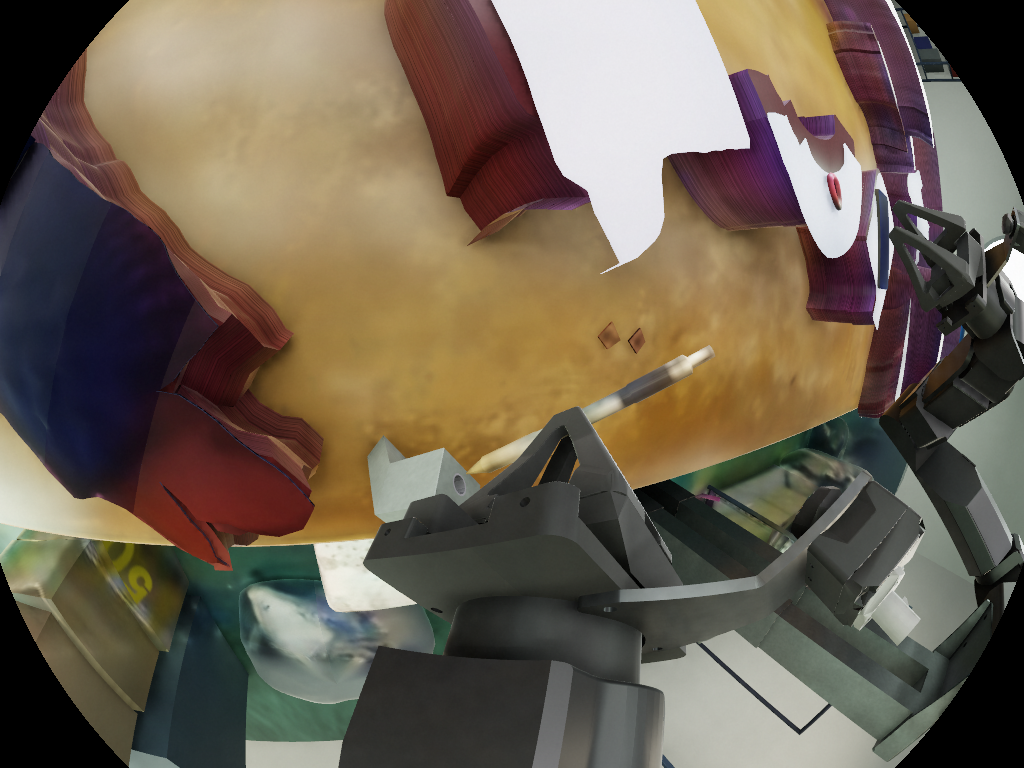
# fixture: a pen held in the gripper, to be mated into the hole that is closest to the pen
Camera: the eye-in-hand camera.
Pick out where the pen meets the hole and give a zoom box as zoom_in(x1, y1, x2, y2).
zoom_in(420, 430, 520, 530)
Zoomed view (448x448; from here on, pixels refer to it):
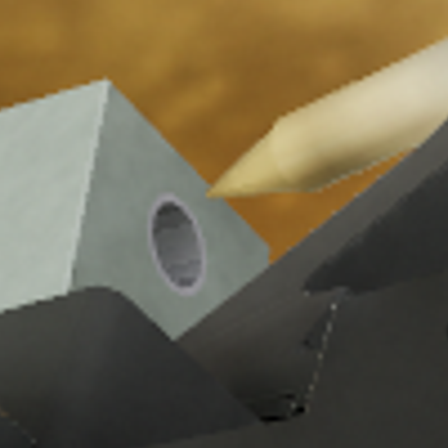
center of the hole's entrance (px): (177, 244)
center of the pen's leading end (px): (208, 194)
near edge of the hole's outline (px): (155, 251)
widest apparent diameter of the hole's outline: 87 px
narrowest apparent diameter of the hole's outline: 45 px
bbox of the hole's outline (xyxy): [152, 202, 201, 287]
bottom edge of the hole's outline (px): (189, 287)
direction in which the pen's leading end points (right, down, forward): [-0.83, 0.46, 0.32]
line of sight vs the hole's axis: 59 degrees
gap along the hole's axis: 0.8 mm
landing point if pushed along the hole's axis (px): (203, 196)

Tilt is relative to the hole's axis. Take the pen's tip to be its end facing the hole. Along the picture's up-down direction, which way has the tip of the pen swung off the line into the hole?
Downward

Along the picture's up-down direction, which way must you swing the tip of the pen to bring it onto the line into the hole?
Upward

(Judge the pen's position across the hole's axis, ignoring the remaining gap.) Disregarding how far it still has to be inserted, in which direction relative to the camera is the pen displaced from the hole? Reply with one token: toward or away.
away

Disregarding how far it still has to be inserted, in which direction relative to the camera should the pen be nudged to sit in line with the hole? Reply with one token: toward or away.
toward
